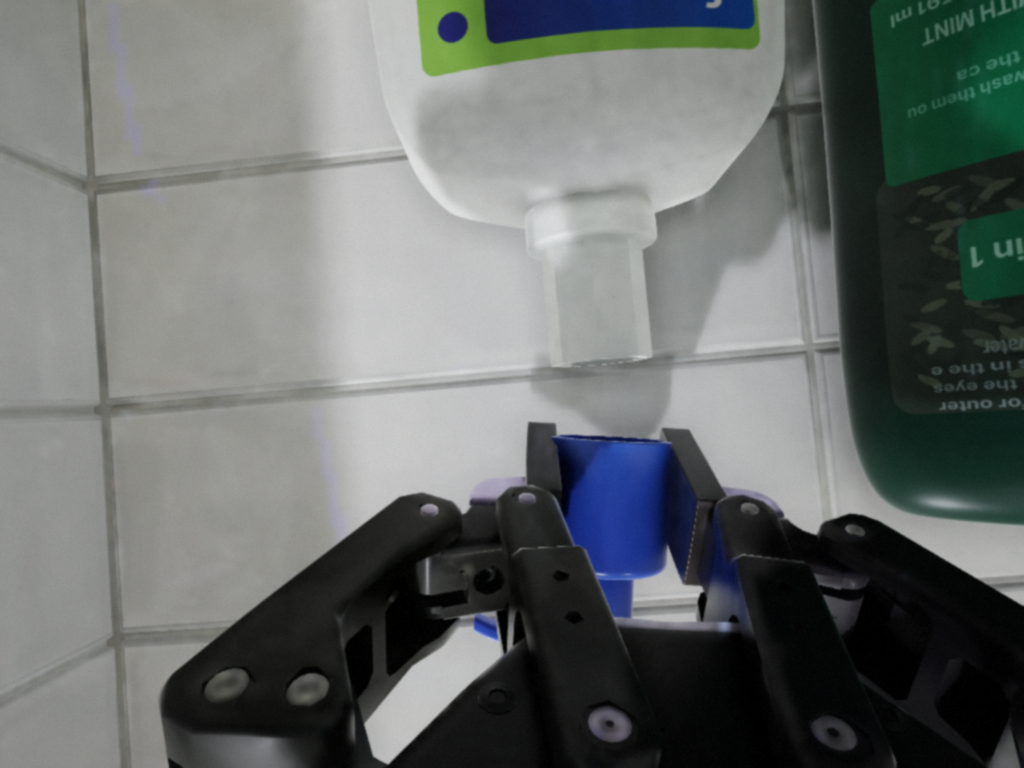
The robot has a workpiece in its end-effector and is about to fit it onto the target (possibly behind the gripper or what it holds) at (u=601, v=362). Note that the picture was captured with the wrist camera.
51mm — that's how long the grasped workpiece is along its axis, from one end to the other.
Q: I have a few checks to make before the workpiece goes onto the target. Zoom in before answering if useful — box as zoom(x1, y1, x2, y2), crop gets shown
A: zoom(390, 330, 740, 680)
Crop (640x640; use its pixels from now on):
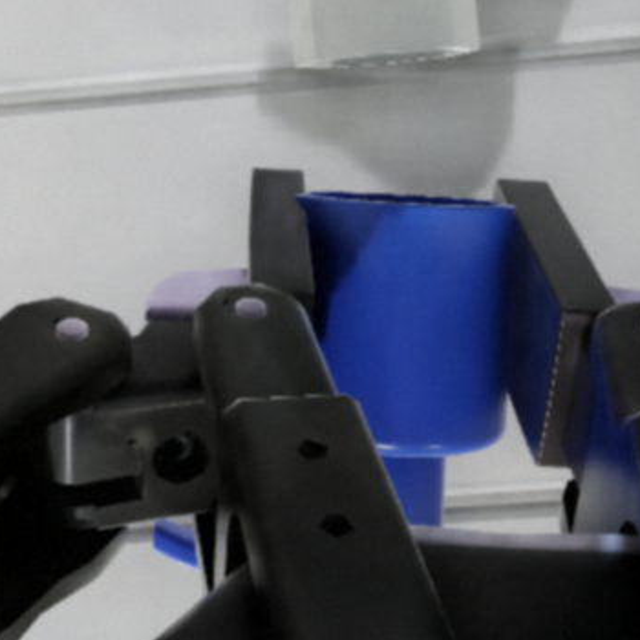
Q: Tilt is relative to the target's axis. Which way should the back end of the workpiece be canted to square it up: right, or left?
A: It should be canted right.
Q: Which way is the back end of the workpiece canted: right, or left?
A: It's canted left.
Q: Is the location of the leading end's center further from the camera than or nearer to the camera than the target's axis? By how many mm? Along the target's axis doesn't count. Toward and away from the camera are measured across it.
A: Unclear from this view: somewhere between 7.0 mm nearer and 9.0 mm further. I'd look again from closer, or from another side.
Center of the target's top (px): [386, 58]
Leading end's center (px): [402, 198]
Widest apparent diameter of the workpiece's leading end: 225 px
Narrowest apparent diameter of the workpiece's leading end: 10 px
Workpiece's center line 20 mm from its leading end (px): [396, 347]
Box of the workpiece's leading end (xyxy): [291, 191, 516, 206]
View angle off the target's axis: 86.3°
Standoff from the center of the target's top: 19.1 mm
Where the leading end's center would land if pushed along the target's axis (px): [390, 57]
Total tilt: 7.5°
